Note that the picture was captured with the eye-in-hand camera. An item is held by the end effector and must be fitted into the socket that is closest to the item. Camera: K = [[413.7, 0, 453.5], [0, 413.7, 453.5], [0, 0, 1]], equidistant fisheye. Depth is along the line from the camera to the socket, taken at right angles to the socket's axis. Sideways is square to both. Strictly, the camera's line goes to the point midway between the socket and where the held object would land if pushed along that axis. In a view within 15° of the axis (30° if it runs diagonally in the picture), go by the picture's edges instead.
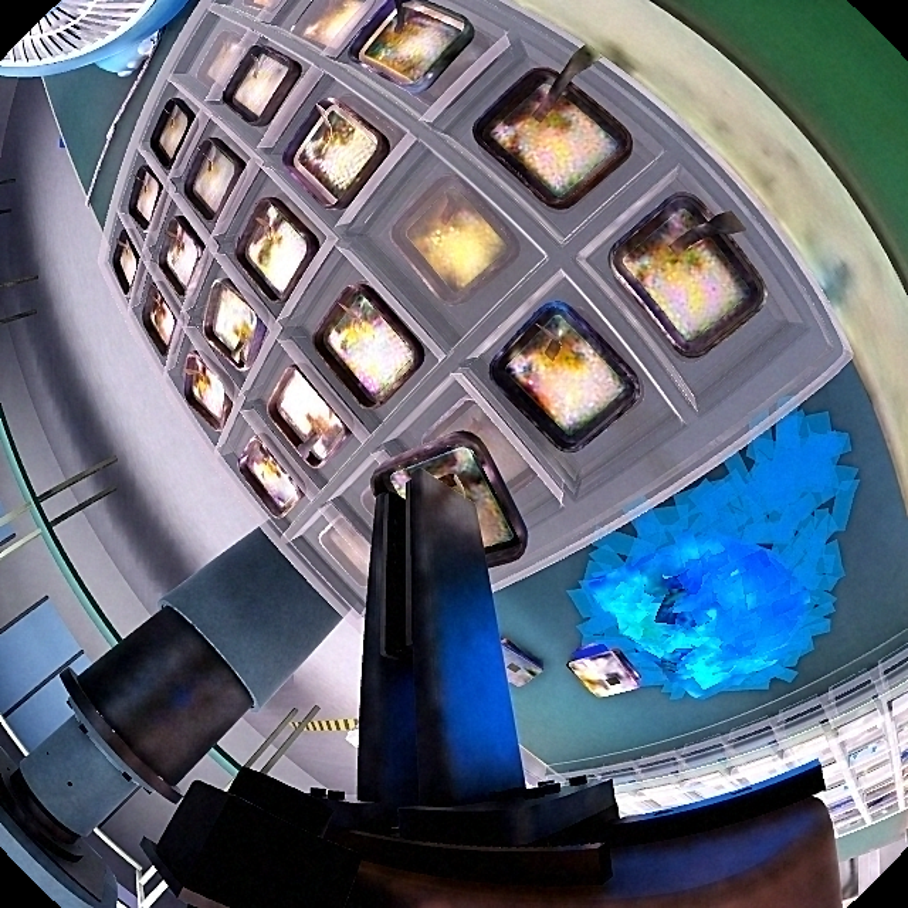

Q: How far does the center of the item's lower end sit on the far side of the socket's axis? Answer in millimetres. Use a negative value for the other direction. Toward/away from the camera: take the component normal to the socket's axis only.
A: -8.1
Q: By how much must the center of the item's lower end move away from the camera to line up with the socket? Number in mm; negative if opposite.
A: 8.1
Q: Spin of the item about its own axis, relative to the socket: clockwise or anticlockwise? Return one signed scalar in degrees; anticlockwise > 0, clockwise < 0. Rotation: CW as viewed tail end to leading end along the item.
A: -18
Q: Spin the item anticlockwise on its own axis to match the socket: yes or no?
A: yes
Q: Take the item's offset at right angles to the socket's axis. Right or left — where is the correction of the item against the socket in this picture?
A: Left
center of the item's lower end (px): (453, 502)
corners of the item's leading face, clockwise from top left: (373, 463), (475, 421), (534, 540), (436, 566)
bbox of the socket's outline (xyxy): [375, 371, 565, 559]
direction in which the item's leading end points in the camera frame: [0.24, -0.42, 0.87]
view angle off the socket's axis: 35°
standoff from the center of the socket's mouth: 27.4 mm
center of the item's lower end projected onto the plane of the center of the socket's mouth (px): (482, 468)
